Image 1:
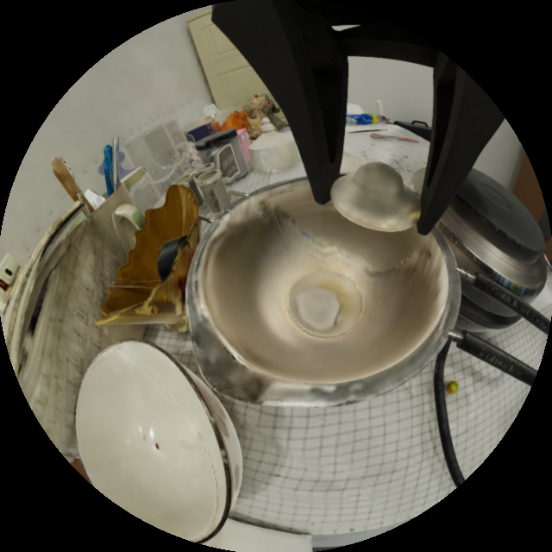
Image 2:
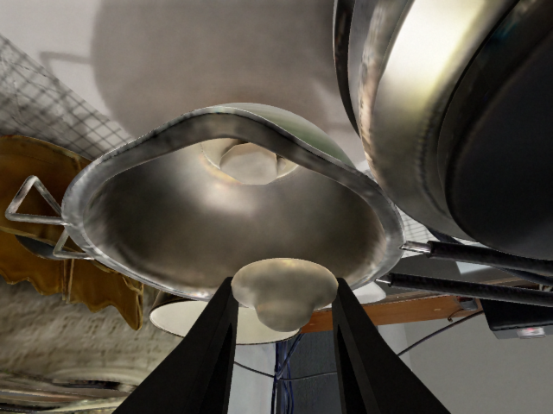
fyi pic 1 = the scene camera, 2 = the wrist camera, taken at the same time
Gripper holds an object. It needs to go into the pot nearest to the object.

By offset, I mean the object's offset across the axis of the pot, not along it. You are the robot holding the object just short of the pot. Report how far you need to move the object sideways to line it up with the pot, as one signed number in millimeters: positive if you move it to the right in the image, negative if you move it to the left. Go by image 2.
-17.0 mm
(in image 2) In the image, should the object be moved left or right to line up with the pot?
Left
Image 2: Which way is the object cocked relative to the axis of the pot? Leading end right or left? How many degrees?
1.3° left
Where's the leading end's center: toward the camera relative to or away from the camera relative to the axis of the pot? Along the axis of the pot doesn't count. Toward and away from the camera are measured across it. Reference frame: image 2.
toward
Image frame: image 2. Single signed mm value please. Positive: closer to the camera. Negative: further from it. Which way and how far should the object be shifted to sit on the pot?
-13.4
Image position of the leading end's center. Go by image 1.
[375, 205]
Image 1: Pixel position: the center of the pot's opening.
[323, 239]
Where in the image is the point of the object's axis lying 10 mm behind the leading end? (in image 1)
[378, 182]
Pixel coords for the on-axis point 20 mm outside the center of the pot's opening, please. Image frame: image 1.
[321, 200]
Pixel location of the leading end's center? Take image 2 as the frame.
[284, 279]
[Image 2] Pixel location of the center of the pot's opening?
[240, 252]
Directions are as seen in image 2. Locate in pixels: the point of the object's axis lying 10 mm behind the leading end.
[284, 307]
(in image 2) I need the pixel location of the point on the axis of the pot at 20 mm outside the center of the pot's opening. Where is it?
[234, 300]
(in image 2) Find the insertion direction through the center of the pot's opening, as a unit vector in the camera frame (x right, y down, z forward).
[0.05, -0.82, 0.57]
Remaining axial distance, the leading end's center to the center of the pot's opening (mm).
15.7 mm
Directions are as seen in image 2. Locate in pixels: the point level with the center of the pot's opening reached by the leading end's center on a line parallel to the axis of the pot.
[285, 239]
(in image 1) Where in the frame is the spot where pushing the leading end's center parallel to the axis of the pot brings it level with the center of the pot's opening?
[370, 234]
